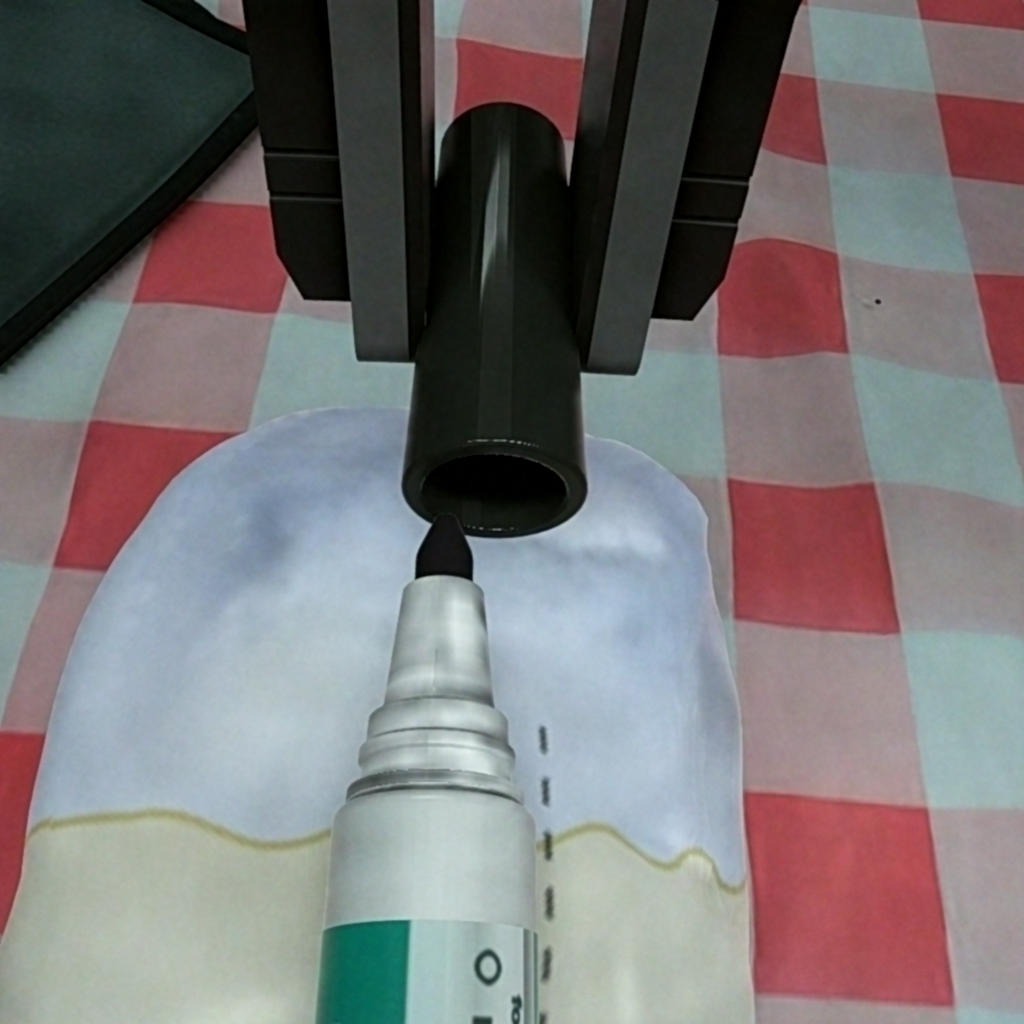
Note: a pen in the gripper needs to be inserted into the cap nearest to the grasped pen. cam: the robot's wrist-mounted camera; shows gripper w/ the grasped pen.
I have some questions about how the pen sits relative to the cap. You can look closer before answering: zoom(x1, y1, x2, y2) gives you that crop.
zoom(210, 440, 640, 870)
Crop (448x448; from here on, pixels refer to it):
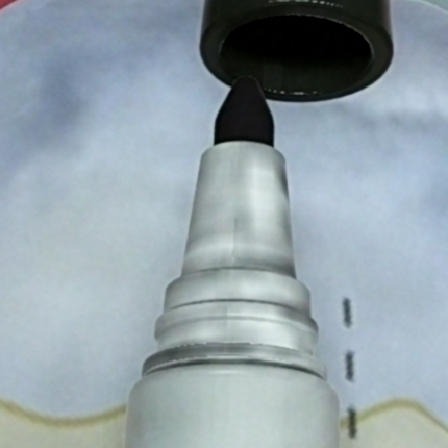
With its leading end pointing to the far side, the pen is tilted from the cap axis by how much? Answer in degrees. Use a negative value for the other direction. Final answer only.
-1
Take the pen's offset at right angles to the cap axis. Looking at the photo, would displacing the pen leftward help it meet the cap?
No
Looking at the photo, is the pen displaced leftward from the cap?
Yes
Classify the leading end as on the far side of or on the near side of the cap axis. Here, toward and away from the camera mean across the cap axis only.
far side
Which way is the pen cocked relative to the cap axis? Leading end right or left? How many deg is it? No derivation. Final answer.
left, 1 degree
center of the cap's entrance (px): (296, 57)
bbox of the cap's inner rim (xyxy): [220, 16, 372, 94]
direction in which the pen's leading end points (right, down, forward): [0.00, -0.87, 0.49]
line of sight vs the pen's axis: 61 degrees
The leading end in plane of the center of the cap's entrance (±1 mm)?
yes
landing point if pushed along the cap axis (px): (246, 77)
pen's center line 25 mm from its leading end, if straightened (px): (231, 367)
